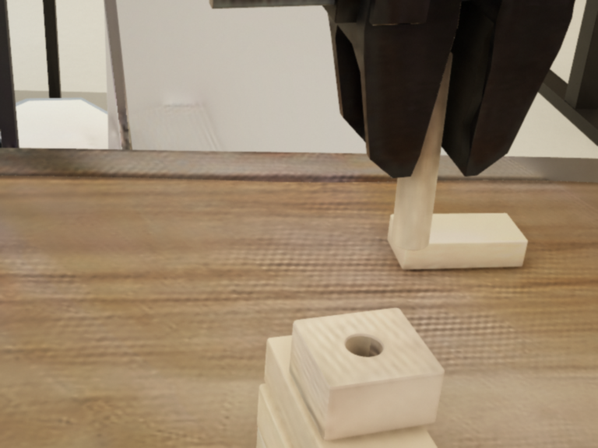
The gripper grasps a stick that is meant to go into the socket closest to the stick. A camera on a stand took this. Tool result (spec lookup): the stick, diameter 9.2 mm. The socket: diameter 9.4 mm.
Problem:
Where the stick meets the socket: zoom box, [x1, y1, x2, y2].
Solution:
[270, 130, 550, 410]
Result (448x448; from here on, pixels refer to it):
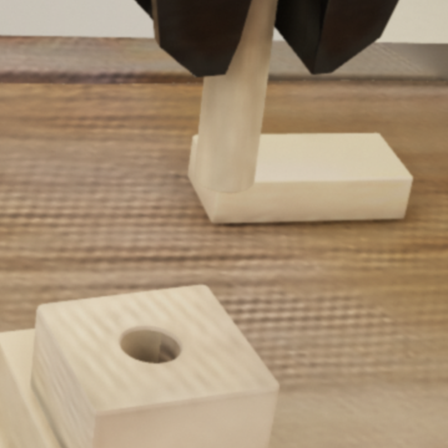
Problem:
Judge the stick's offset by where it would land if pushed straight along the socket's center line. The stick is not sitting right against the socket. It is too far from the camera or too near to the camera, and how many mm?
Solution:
Too far from the camera, by 8.1 mm.
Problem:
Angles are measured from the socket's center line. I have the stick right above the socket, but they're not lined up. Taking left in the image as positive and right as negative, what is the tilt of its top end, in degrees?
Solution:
2°
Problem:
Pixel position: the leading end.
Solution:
(223, 179)
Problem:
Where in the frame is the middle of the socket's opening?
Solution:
(150, 342)
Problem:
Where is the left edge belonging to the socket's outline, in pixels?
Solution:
(120, 338)
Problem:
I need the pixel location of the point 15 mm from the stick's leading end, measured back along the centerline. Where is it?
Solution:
(234, 90)
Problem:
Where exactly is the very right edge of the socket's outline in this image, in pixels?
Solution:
(181, 347)
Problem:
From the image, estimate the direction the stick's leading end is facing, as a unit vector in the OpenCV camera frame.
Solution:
[-0.04, 0.89, 0.46]
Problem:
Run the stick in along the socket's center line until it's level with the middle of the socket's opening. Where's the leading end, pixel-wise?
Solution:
(202, 321)
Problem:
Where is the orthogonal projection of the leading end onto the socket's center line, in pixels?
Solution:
(169, 197)
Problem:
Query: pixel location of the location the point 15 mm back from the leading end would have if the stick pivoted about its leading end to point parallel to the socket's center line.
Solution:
(237, 90)
